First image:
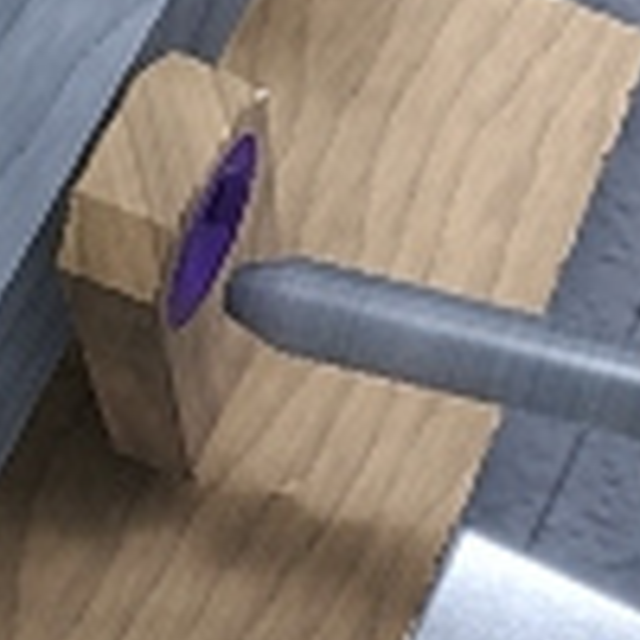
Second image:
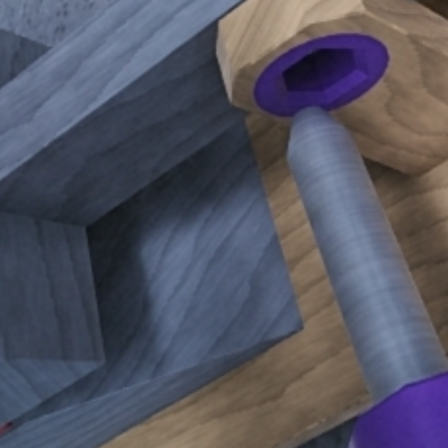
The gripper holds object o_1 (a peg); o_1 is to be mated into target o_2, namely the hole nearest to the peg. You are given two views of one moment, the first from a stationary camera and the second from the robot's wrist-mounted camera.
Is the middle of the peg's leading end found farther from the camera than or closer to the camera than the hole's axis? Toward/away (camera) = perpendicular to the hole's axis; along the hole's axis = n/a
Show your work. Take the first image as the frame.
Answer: The first image: leading end at (230, 289), hole at (210, 230)
The second image: leading end at (307, 116), hole at (322, 75)
Let g be the gap along the axis, d the offset away from the first image's camera, and s the offset downward in the first image
s ≈ 3.8 mm
In the first image it looks 3.1 mm out along the axis: 0.98 g + 0.21 d = 3.1
In the second image it looks -3.3 mm across the axis (right is positive): 0.74 d - 0.67 s = -3.3
Solving: g = 3.4 mm, d = -1.0 mm
Final answer: Closer
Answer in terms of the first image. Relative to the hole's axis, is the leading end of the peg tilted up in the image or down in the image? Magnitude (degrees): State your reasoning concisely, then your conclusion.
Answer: Leading end at (230, 289)
30 mm back along its center line: (593, 379)
If it were straight, that would be at (577, 428)
The difference has a component of 51.7 px up in the image
At about 12.36 px/mm, that's 51.7 / 12.36 = 4.2 mm
Its back end leans asin(4.2 / 30) = 8° that way, so its leading end points down in the image
Final answer: Down, 8°
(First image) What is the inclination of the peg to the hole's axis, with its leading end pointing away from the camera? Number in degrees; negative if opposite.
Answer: 4
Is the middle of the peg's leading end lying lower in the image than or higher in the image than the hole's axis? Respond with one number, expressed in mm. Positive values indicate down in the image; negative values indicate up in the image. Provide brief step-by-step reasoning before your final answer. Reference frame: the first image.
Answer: Leading end at (230, 289), hole at (210, 230)
Gap along the axis ≈ 3.4 mm
Pushed straight in, it lands at (190, 273)
Its miss has a component of 47.3 px down in the image
Scale that way ≈ 12.44 px/mm
Offset = 47.3 / 12.44 = 3.8 mm
Final answer: 3.8
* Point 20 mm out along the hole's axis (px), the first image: (442, 324)
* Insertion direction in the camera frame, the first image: [-0.92, -0.37, -0.07]
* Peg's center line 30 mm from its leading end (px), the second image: (396, 346)
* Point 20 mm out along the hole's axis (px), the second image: (376, 225)
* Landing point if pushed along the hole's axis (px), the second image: (300, 93)
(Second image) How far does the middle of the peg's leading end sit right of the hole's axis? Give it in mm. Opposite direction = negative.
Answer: -3.3
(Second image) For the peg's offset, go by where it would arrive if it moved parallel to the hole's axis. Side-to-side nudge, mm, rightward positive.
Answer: 3.3 mm
